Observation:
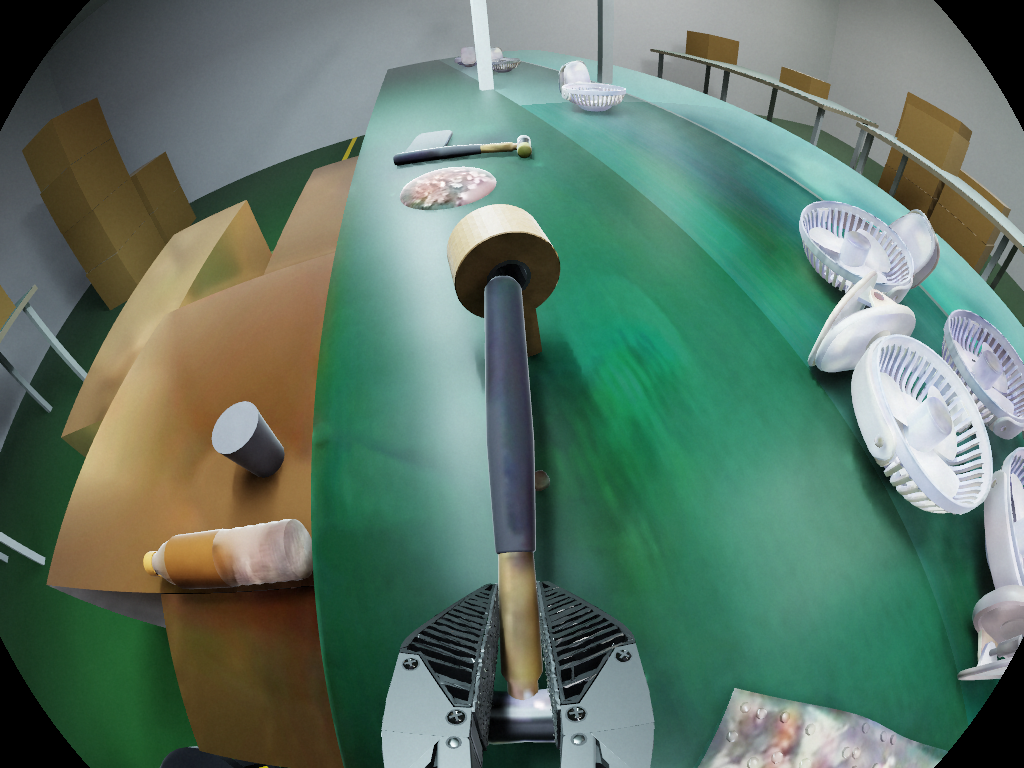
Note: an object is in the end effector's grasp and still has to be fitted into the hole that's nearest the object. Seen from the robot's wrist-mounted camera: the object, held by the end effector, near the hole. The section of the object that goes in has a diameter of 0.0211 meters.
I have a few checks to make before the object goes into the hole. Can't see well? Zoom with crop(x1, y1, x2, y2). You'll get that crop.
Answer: crop(400, 250, 570, 420)
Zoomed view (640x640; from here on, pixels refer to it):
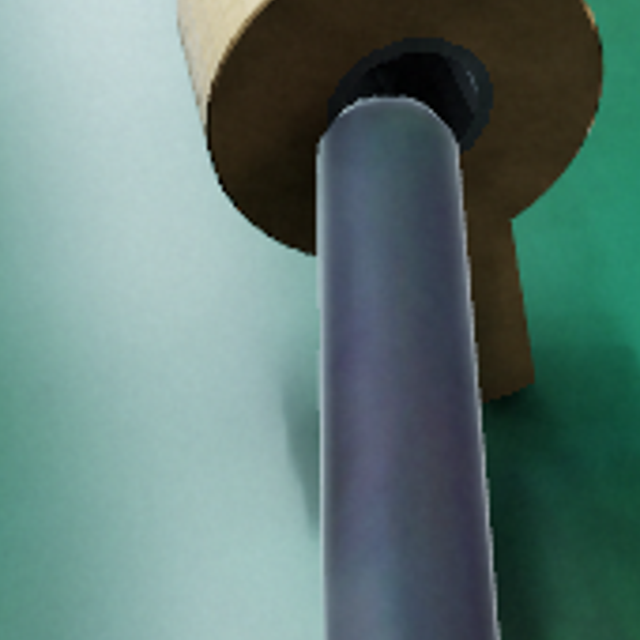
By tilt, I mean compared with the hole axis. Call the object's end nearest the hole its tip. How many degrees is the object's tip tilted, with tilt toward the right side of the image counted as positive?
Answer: 14°
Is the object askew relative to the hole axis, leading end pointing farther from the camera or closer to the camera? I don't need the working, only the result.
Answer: closer
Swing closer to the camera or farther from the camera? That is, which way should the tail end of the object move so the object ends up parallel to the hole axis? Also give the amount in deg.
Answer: closer, 5°
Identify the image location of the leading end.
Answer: [386, 135]
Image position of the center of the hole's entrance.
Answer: [410, 110]
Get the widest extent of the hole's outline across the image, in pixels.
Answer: 140 px
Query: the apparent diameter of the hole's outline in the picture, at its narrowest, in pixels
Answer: 108 px
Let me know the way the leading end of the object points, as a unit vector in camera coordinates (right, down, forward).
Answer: [-0.05, -0.86, 0.51]
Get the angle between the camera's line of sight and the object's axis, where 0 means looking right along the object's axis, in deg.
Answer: 45°
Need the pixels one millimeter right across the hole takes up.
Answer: 6.3
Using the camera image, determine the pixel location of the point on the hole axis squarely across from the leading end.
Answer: [418, 128]
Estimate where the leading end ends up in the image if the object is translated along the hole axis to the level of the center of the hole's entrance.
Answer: [379, 117]
